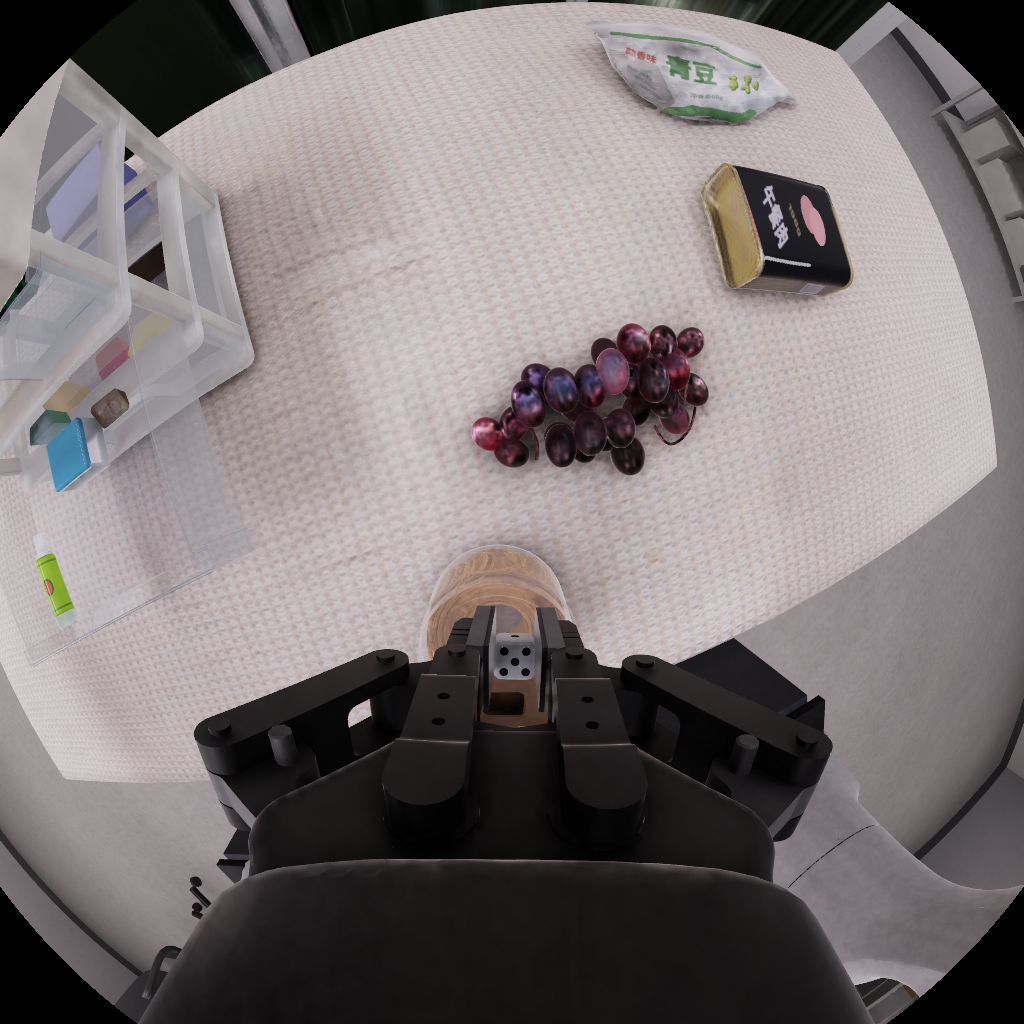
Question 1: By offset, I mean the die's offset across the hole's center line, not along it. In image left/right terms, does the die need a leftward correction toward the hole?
Yes
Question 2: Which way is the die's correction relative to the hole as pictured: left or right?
Left
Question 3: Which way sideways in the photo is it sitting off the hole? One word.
right
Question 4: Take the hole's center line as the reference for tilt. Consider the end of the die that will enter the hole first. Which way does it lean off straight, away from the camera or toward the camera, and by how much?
Toward the camera, 10°
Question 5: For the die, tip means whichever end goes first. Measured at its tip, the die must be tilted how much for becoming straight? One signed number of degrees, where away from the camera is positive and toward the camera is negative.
+10°
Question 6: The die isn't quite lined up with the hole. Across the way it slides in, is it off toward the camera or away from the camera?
away
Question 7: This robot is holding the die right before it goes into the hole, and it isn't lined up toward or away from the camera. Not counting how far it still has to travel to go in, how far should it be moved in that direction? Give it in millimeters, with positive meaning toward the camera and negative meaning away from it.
+4.4 mm
